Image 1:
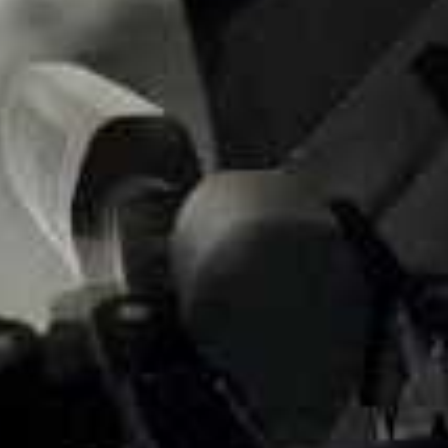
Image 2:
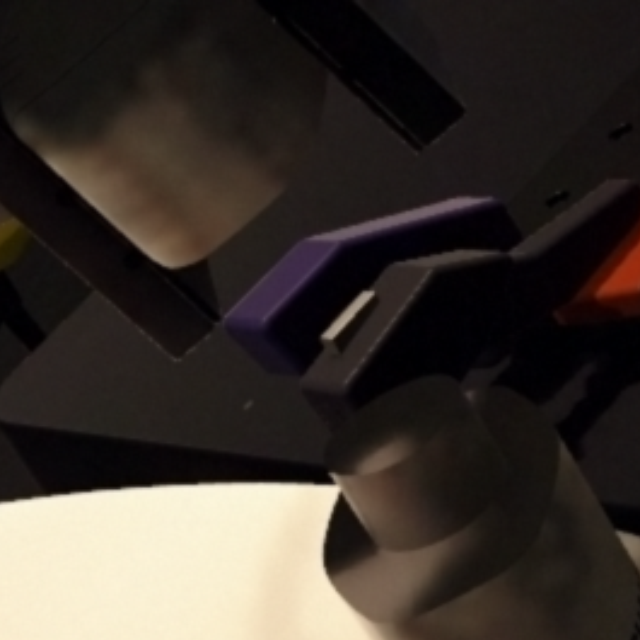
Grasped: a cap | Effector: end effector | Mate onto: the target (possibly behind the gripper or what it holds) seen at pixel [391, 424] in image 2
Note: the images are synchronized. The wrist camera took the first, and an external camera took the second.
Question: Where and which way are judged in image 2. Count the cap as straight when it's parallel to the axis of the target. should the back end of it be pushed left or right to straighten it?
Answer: right
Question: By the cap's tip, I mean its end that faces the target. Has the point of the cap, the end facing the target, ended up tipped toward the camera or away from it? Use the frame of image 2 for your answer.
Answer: Away from it
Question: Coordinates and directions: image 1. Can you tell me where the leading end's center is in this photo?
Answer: (246, 294)
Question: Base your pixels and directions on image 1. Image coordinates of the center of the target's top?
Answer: (157, 229)
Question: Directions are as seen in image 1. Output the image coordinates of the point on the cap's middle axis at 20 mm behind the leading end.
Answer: (270, 356)
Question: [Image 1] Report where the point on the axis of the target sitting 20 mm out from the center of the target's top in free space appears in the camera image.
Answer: (189, 259)
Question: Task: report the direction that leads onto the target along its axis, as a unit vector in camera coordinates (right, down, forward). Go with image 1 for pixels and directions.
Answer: [-0.22, -0.16, 0.96]
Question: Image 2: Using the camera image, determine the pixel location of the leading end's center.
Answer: (222, 123)
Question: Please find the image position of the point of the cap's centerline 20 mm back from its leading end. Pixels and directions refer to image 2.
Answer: (99, 8)
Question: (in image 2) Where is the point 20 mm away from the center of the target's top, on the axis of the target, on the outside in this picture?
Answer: (304, 289)
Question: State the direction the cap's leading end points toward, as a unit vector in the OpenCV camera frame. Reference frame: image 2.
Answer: [0.67, 0.57, 0.47]
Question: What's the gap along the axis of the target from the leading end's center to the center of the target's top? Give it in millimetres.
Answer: 41.9 mm
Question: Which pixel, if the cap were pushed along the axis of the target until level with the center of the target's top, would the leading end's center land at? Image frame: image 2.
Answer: (407, 412)
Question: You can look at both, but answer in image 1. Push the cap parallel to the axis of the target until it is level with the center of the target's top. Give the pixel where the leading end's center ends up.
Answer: (167, 226)
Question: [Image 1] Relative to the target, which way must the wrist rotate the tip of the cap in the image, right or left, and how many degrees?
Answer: Left, 11.6 degrees
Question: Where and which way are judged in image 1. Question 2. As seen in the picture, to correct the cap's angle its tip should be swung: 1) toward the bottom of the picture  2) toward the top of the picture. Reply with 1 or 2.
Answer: 1
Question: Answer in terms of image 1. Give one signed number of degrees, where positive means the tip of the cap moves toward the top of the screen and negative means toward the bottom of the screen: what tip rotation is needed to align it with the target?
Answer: -7.5
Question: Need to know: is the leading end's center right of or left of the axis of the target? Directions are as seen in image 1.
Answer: right
